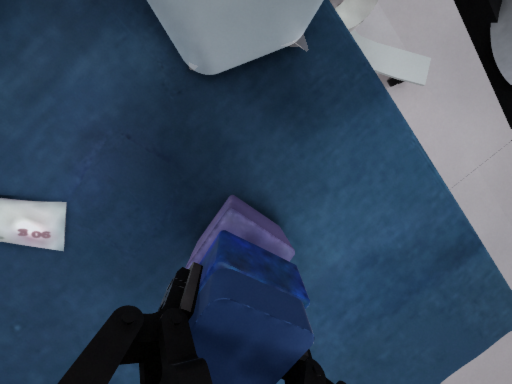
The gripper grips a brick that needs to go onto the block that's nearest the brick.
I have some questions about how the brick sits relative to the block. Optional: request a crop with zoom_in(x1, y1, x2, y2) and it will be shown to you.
zoom_in(140, 164, 360, 384)
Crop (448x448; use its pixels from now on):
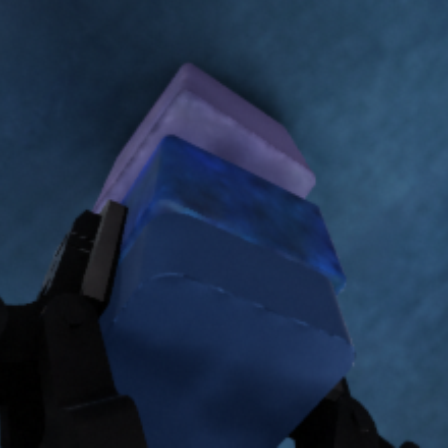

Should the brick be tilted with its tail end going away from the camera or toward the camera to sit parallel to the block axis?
toward

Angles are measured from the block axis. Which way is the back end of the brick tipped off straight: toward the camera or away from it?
The back end is tipped away from the camera.

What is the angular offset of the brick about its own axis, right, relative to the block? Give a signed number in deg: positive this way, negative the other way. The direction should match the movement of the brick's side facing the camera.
-4

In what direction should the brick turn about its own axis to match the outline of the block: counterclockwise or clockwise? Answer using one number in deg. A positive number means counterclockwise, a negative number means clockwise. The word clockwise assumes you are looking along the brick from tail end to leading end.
-4

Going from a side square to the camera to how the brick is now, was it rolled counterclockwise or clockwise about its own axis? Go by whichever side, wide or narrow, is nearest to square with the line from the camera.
clockwise
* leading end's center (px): (201, 237)
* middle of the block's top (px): (203, 204)
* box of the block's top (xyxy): [86, 91, 318, 308]
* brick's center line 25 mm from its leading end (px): (202, 296)
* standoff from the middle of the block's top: 24 mm
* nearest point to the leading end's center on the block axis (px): (204, 236)
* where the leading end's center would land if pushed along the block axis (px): (200, 204)
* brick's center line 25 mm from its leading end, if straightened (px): (202, 282)
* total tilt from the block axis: 11°
